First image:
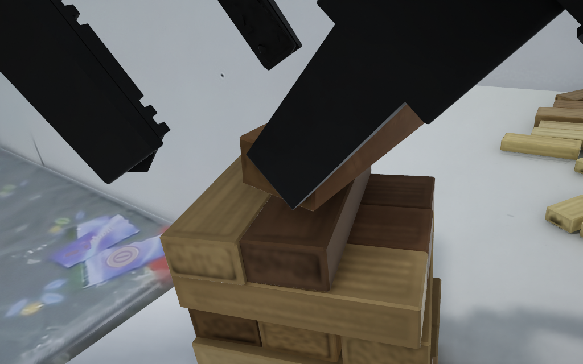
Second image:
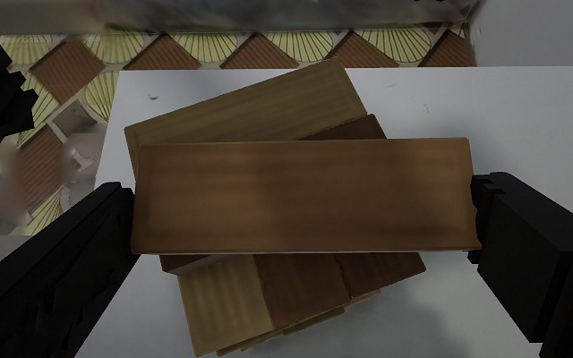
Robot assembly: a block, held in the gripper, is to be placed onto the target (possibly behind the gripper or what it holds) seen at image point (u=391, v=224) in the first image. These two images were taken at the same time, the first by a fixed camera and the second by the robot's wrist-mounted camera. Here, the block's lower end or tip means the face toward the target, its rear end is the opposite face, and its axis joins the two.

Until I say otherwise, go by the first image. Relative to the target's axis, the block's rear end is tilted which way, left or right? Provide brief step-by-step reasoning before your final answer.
Lower end at (348, 147)
10 mm back along its center line: (350, 115)
If it were straight, that would be at (346, 114)
The difference has a component of 3.9 px right
At about 3.63 px/mm, that's 3.9 / 3.63 = 1.1 mm
Its rear end leans asin(1.1 / 10) = 6° that way, so its lower end points left
So: Right
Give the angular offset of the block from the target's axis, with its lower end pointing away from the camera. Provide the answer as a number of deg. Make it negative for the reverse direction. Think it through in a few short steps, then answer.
If it were straight, the block would be seen about 67° from end-on
It's seen about 64° from end-on
Its rear end leans 67 - 64 = 3° closer to the camera, so its lower end points farther from the camera
So: 3
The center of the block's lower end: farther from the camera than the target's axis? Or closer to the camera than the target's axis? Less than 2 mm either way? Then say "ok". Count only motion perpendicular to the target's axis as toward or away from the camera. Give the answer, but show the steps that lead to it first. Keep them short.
Lower end at (348, 147), target at (391, 224)
Gap along the axis ≈ 21.9 mm
Pushed straight on, it lands at (352, 212)
Its miss has a component of 12.7 px farther from the camera
Scale that way ≈ 1.77 px/mm
Offset = 12.7 / 1.77 = 7.2 mm
So: Farther
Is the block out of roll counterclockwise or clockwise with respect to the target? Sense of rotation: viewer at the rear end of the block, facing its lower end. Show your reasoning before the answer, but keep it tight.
Across its lower end, its midline runs from (317, 138) to (382, 158)
Matched to the target, that would run from (311, 142) to (386, 152)
So it's rolled about 19° clockwise
So: Clockwise
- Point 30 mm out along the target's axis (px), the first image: (389, 127)
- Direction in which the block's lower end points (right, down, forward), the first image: [0.01, 0.86, 0.51]
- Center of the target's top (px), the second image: (300, 273)
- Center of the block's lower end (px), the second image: (302, 204)
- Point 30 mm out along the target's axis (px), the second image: (300, 259)
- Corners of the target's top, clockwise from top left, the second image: (249, 249), (323, 222), (354, 299), (275, 330)
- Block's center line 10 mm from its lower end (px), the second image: (302, 196)
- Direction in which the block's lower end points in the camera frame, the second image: [0.03, 0.23, 0.97]
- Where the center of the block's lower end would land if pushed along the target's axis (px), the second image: (302, 225)
